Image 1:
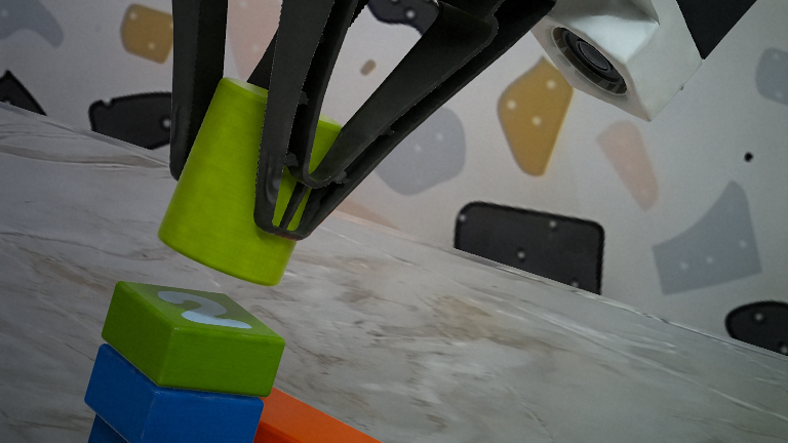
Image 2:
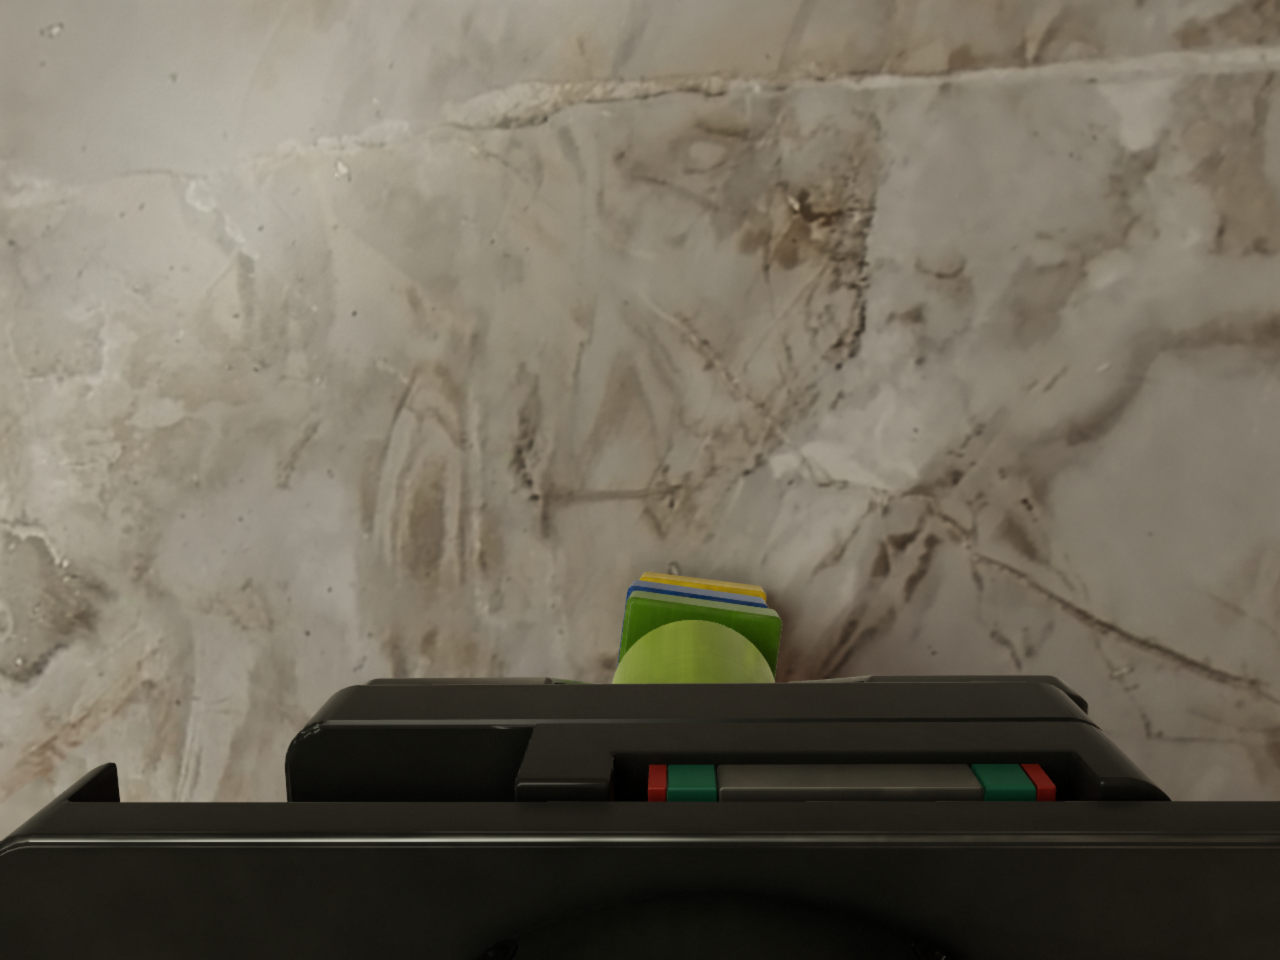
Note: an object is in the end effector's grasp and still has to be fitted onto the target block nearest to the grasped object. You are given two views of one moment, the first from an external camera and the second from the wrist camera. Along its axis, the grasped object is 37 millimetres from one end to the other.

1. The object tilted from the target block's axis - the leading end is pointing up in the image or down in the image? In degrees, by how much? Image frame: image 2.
9 degrees up
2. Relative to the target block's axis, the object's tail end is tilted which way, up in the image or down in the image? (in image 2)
down
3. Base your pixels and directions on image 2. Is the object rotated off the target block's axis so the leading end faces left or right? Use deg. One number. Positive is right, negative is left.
-1
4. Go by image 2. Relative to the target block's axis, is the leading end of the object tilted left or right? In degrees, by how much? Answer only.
1 degree left
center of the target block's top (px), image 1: (201, 308)
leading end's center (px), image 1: (216, 262)
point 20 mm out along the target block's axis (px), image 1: (227, 222)
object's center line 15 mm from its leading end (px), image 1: (243, 197)
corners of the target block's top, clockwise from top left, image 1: (114, 278), (226, 292), (289, 339), (175, 326)
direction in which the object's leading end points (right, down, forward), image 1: [-0.39, 0.92, 0.10]
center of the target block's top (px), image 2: (694, 685)
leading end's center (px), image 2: (693, 698)
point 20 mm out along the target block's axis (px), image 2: (693, 708)
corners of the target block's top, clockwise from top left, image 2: (626, 596), (782, 616), (763, 774), (607, 753)
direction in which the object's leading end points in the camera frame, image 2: [0.04, -0.15, 0.99]
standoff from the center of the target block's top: 11 mm
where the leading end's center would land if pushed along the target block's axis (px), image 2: (693, 686)
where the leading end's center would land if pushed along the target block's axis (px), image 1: (202, 309)
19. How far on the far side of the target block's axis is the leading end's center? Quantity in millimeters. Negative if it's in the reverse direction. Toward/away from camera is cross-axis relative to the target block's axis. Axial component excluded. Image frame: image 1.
0
